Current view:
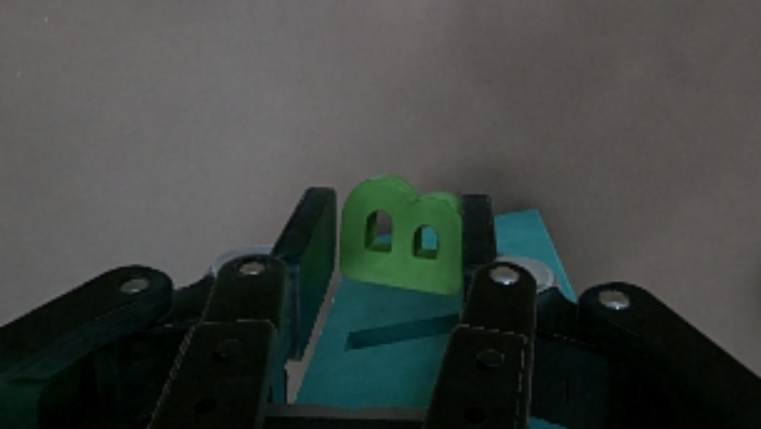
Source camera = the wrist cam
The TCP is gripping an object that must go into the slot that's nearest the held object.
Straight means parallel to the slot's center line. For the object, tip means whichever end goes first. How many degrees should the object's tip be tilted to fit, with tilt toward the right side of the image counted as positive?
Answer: 15°

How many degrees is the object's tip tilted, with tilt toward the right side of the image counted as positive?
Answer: -15°

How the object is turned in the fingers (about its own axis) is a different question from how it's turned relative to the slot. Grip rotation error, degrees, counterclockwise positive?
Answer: -13°

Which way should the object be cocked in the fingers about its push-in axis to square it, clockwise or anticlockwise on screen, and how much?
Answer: anticlockwise, 13°

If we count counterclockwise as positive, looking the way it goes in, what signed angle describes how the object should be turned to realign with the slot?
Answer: 13°

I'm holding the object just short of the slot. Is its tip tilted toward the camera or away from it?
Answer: Toward the camera.

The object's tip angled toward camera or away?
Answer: toward

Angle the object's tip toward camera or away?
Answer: away
